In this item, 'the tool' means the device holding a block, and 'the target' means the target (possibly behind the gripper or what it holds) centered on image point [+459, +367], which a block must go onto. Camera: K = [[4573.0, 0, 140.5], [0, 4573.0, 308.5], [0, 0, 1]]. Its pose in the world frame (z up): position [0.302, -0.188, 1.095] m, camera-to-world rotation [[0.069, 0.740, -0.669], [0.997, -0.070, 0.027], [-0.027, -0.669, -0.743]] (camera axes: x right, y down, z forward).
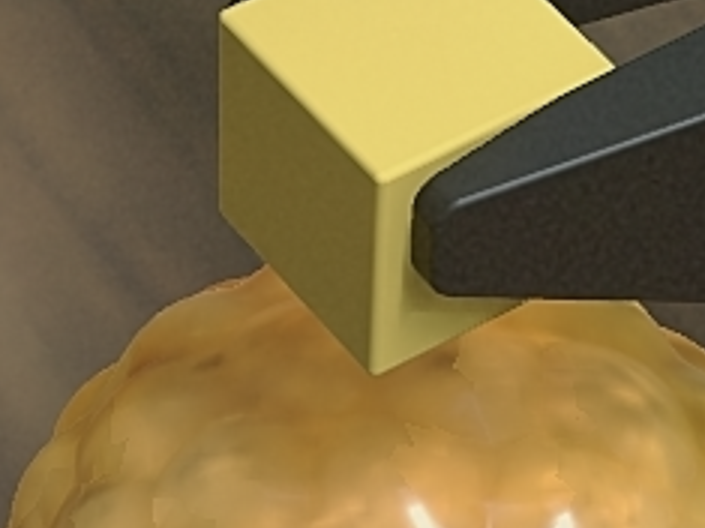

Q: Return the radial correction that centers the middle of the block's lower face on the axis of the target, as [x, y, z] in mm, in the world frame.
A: [-3.9, 5.7, 0.0]

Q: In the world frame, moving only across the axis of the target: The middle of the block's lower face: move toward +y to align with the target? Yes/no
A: Yes

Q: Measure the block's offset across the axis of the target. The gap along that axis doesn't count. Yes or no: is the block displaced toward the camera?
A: Yes

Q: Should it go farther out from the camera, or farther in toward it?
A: Farther out from the camera, 4.7 mm.

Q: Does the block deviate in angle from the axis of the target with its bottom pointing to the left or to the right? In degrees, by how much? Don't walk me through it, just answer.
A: 1 degree left

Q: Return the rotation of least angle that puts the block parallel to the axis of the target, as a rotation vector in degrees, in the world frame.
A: [1, 1, 0]

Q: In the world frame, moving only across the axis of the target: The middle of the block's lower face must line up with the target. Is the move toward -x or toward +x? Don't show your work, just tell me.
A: -x

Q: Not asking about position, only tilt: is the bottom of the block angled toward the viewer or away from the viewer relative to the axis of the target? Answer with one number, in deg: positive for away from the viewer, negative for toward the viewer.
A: -1

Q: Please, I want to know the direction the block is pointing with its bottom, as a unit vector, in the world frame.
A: [0.02, -0.02, -1.00]

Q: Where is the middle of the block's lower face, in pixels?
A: [407, 240]

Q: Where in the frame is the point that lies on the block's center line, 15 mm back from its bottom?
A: [412, 119]

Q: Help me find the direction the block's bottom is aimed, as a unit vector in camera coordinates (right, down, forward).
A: [0.01, 0.69, 0.73]

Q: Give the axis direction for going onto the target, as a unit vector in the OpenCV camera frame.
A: [0.03, 0.67, 0.74]

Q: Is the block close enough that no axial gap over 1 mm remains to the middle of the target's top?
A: No

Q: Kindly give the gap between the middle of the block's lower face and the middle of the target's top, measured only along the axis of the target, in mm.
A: 22.2

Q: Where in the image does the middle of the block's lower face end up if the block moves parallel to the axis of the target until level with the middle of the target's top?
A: [403, 403]

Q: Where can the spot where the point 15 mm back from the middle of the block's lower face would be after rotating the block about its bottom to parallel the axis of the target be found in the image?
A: [410, 122]
